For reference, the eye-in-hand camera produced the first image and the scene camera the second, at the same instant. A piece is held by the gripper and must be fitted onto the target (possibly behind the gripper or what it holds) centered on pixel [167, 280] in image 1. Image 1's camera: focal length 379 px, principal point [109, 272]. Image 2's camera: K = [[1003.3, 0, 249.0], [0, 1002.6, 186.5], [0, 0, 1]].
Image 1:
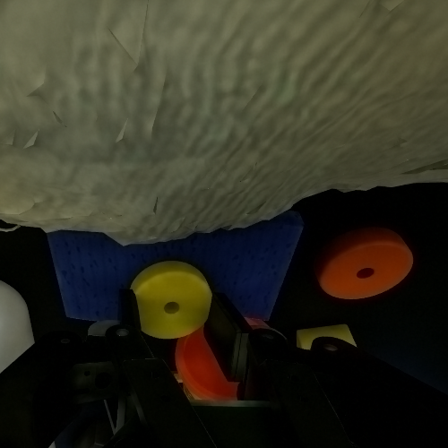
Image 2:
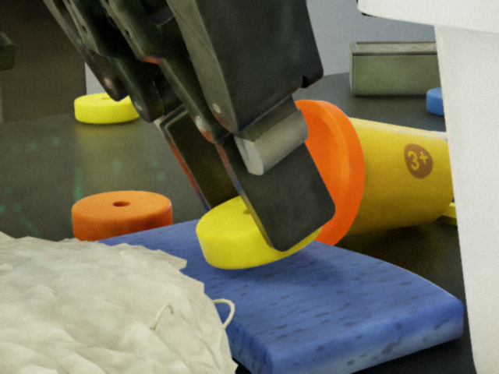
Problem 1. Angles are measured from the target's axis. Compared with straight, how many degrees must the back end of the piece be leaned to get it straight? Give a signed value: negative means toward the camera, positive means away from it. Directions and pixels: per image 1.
+14°
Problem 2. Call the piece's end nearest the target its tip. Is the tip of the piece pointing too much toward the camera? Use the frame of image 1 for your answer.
No
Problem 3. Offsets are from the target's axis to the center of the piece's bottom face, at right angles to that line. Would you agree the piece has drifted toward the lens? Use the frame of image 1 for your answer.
No
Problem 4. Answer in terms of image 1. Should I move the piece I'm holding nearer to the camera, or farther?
I should move it nearer.
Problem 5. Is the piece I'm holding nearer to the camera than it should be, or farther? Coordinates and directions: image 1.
It's farther than it should be.
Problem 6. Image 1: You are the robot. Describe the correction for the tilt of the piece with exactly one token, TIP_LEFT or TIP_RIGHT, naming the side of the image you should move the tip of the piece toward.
TIP_RIGHT
